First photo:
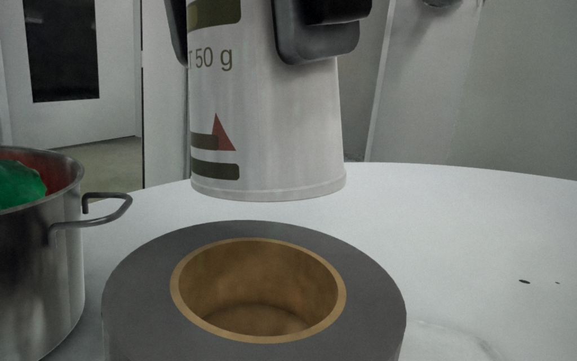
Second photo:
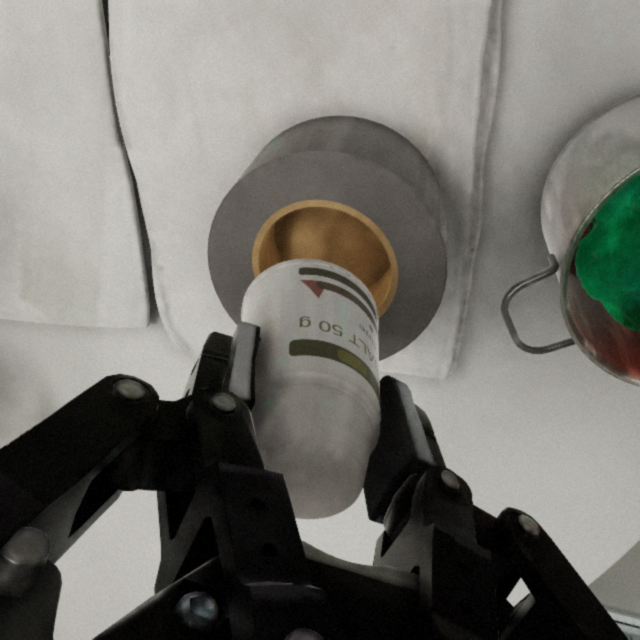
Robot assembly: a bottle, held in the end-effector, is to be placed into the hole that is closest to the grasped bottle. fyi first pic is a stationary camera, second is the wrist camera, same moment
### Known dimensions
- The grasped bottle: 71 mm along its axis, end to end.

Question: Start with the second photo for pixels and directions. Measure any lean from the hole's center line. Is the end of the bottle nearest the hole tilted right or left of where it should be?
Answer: left
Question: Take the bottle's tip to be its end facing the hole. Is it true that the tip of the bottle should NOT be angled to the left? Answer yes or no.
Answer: yes
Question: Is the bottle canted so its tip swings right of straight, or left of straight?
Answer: Left
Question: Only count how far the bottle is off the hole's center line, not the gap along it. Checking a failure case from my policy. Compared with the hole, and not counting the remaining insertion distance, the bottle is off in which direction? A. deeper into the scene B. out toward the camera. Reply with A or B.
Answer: A
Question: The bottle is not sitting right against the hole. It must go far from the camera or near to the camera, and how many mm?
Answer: Near to the camera, by 0.9 mm.
